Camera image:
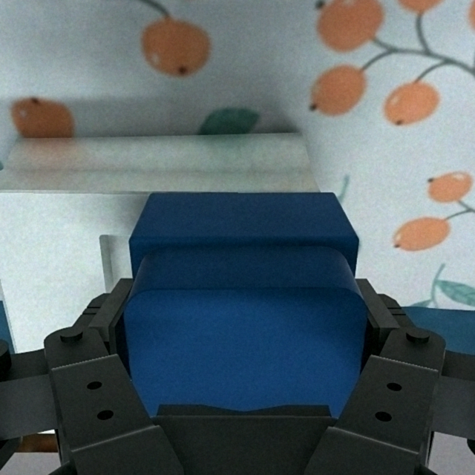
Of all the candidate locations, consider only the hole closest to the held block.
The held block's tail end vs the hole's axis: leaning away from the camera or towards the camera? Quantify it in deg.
1° towards
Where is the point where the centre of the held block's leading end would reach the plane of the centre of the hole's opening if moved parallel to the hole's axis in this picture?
(242, 271)
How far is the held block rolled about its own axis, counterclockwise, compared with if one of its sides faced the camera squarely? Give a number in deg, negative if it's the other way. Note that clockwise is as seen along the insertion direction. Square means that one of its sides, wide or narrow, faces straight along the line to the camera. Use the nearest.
-1
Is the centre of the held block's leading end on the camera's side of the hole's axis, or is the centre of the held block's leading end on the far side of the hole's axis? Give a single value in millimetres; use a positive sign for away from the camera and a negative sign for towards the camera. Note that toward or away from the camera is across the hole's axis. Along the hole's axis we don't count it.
-19
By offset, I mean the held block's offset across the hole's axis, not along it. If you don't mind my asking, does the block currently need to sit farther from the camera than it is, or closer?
farther
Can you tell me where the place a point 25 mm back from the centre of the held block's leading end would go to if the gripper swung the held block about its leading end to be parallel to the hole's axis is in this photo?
(243, 312)
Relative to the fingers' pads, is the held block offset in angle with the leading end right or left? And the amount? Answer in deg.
1° left
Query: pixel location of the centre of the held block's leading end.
(242, 272)
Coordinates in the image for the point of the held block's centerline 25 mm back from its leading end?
(243, 311)
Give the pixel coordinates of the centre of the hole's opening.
(191, 310)
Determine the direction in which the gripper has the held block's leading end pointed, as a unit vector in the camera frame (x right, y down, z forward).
[-0.01, -0.43, 0.90]
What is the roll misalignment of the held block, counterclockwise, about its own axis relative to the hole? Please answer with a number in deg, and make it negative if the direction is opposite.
1
